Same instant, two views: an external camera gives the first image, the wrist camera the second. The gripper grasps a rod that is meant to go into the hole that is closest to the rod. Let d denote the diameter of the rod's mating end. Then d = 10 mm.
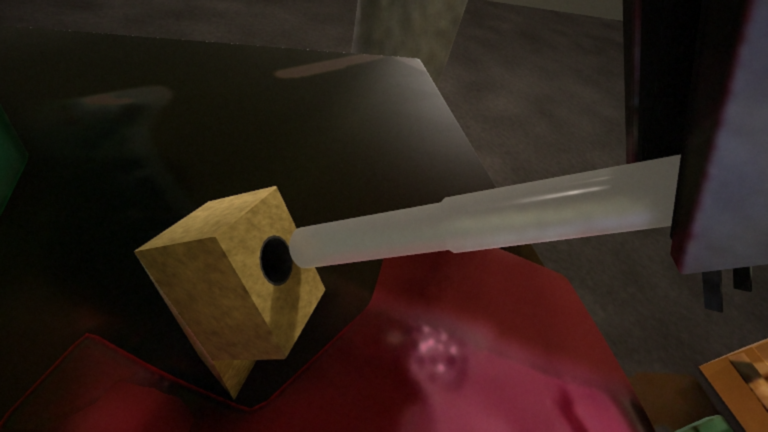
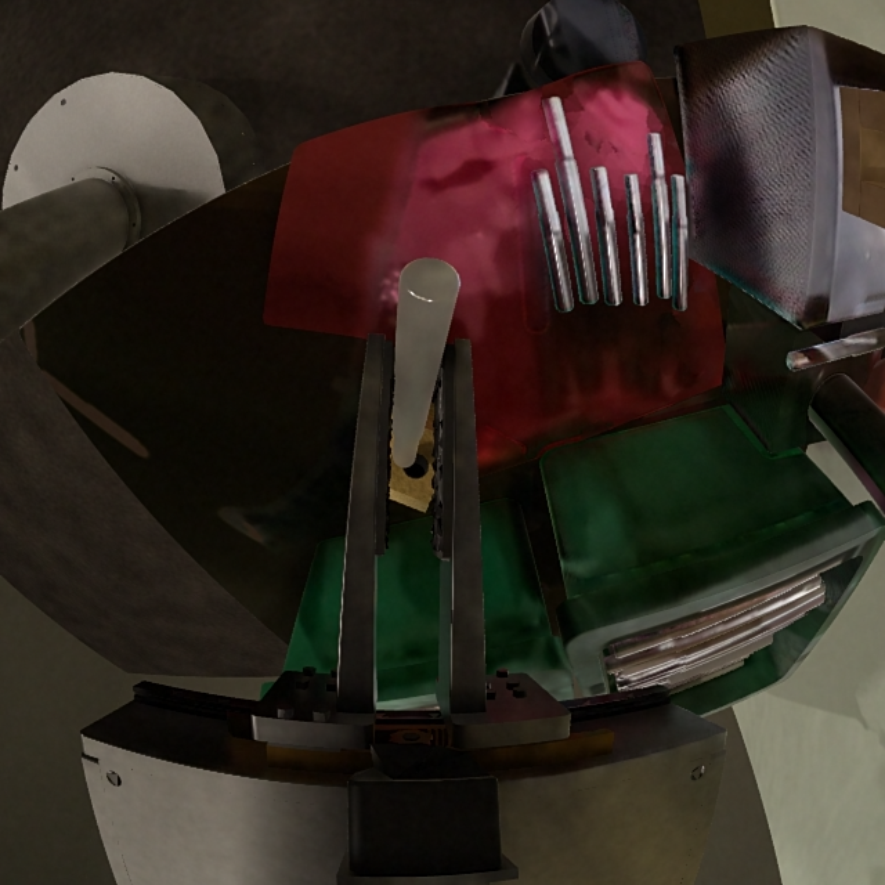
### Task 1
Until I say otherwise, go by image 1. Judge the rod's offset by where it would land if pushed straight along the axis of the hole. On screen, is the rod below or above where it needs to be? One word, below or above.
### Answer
above
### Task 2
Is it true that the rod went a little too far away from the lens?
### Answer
Yes
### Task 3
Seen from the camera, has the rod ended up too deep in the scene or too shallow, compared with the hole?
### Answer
Too deep
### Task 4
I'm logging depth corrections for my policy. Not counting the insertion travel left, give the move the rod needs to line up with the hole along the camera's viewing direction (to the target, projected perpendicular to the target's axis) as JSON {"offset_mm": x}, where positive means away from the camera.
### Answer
{"offset_mm": -5.9}
